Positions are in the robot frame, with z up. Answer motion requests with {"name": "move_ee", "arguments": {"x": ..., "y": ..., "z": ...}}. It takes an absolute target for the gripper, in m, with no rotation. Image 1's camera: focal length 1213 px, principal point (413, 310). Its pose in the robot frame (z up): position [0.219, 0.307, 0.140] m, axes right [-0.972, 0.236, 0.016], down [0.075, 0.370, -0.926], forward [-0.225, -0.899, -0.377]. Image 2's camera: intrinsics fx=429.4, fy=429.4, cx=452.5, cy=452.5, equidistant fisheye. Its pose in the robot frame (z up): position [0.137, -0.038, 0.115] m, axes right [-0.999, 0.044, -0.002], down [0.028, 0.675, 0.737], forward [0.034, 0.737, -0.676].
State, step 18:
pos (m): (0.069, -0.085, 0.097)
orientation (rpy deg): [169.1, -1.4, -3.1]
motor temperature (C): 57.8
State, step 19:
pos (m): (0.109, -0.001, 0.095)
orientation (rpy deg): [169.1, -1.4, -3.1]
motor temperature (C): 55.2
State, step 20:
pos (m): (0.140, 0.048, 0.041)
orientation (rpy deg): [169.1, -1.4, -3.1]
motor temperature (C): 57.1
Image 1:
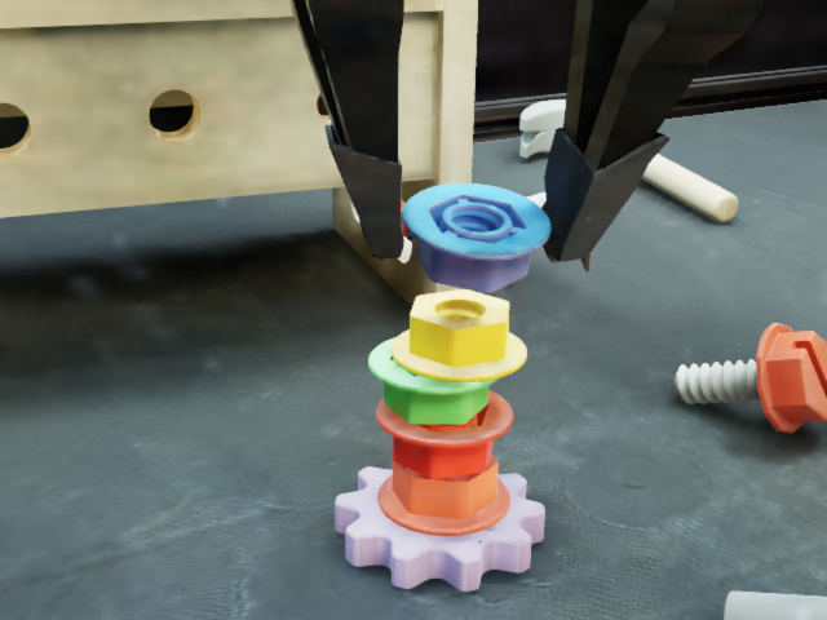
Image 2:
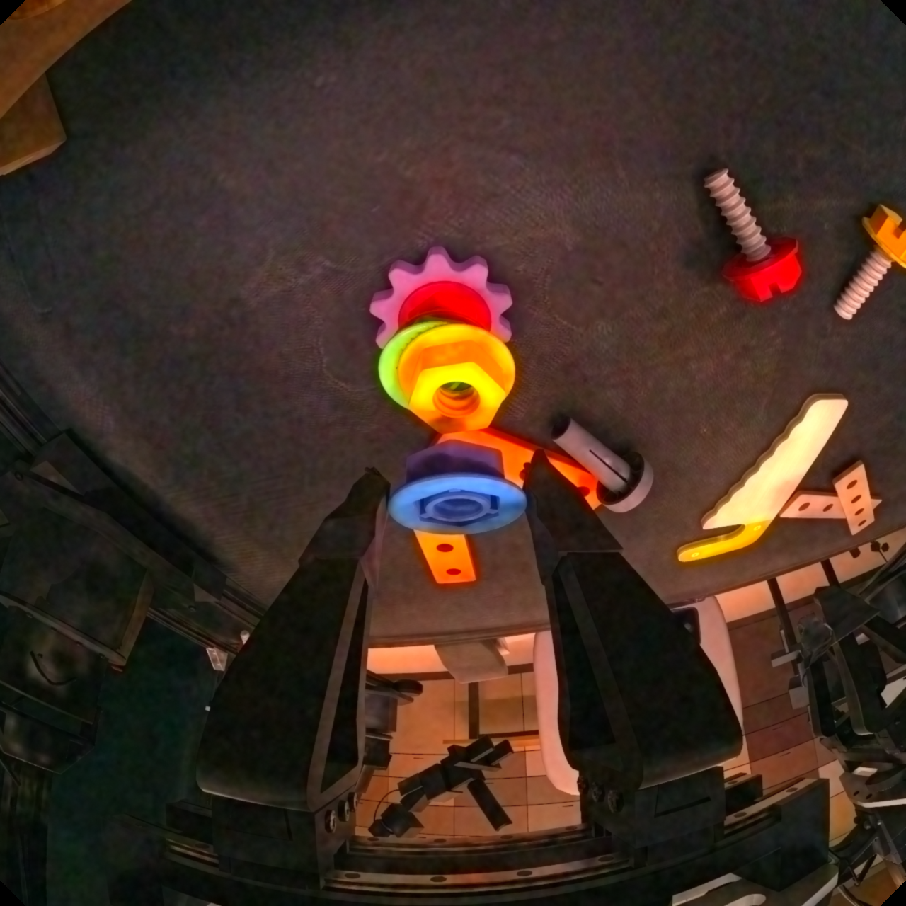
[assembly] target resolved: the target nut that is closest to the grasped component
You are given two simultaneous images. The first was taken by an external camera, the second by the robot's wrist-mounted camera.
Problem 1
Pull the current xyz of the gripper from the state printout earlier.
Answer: (0.140, 0.048, 0.041)
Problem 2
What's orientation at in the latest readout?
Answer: [169.1, -1.4, -3.1]
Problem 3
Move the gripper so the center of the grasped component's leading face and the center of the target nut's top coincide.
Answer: {"name": "move_ee", "arguments": {"x": 0.139, "y": 0.038, "z": 0.026}}
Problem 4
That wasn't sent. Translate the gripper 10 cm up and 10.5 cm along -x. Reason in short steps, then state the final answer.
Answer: Now at (0.140, 0.048, 0.041)
Move by (-0.105, 0.000, 0.100)
x: 0.140 - 0.105 = 0.035
y: 0.048 + 0.000 = 0.048
z: 0.041 + 0.100 = 0.141
Answer: {"name": "move_ee", "arguments": {"x": 0.035, "y": 0.048, "z": 0.141}}
